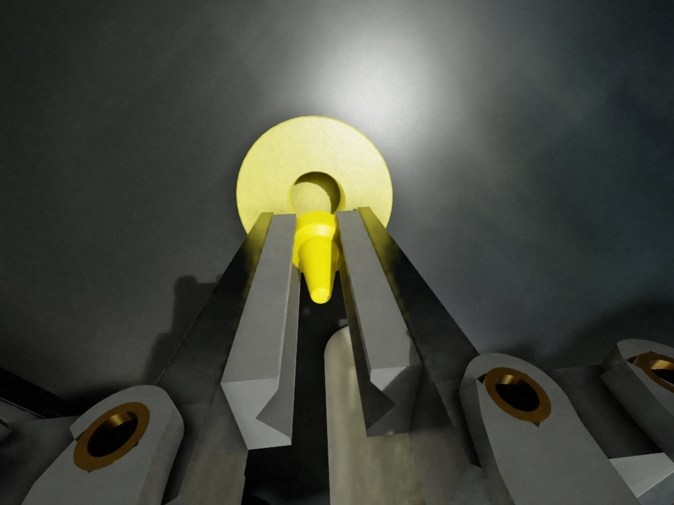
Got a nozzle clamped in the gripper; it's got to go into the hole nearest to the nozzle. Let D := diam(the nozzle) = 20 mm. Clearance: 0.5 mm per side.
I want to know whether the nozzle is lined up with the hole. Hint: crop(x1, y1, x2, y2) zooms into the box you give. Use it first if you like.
crop(210, 130, 420, 340)
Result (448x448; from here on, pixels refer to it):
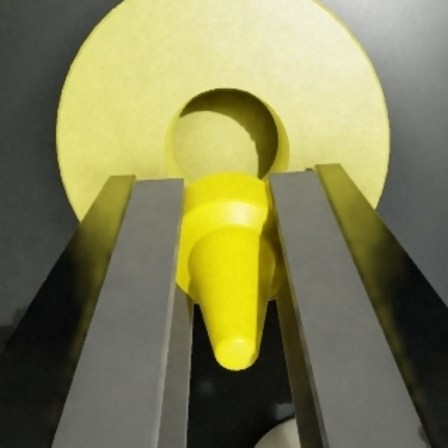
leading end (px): (229, 225)
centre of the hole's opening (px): (227, 153)
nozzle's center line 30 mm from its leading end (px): (235, 335)
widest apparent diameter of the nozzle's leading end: 117 px
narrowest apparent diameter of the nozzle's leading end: 104 px
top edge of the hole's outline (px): (225, 87)
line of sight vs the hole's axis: 6.9°
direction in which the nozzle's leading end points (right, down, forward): [-0.09, -0.51, 0.85]
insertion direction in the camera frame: [-0.08, -0.30, 0.95]
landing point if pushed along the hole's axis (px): (229, 222)
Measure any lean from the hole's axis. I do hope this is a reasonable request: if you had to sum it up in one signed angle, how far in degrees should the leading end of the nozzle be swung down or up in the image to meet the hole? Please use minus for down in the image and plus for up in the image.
-13.0°
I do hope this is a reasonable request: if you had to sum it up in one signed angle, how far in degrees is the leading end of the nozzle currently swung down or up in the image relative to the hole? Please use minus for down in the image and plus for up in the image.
+13.0°
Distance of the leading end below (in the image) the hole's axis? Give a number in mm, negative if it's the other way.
11.8
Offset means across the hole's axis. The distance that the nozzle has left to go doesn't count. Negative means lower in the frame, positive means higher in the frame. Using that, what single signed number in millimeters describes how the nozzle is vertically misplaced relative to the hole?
-11.8 mm
